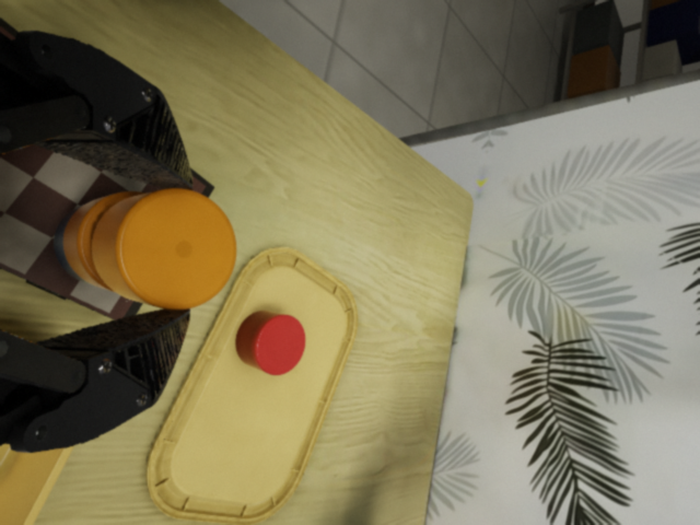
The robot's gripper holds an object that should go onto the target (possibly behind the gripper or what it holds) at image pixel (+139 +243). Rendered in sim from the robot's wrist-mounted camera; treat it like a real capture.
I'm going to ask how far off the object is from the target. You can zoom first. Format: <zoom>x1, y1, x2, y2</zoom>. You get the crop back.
<zoom>0, 150, 200, 350</zoom>
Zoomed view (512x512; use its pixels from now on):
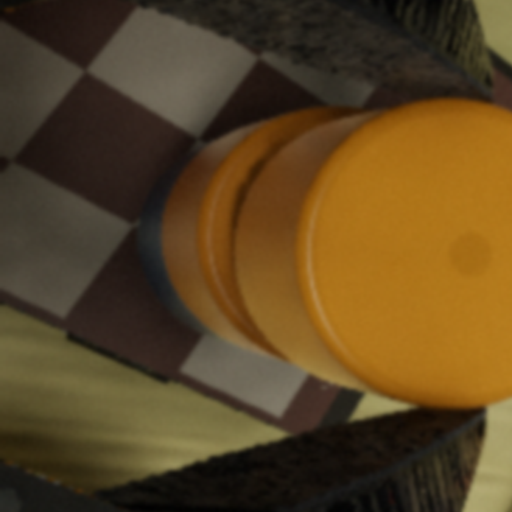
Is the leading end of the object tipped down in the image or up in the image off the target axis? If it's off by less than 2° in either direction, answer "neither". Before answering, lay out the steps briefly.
Leading end at [388, 253]
30 mm back along its center line: [453, 254]
If it were straight, that would be at [449, 255]
The difference has a component of 0.6 px up in the image
At about 5.62 px/mm, that's 0.6 / 5.62 = 0.1 mm
Its back end leans asin(0.1 / 30) = 0° that way
Answer: neither
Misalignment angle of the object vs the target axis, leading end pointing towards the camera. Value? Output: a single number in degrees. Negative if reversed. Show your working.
If it were straight, the object would be seen about 19° from end-on
It's seen about 20° from end-on
Its back end leans 20 - 19 = 1° away from the camera, so its leading end points towards the camera
Answer: 1
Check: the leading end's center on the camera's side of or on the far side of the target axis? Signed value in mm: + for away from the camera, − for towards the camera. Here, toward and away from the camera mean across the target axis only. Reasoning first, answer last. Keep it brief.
Leading end at [388, 253], target at [355, 239]
Gap along the axis ≈ 11.0 mm
Pushed straight on, it lands at [369, 252]
Its miss has a component of 13.7 px away from the camera
Scale that way ≈ 5.23 px/mm
Offset = 13.7 / 5.23 = 2.6 mm
Answer: 2.6
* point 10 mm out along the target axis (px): [372, 239]
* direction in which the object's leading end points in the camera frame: [-0.72, -0.03, 0.69]
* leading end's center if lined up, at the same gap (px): [374, 239]
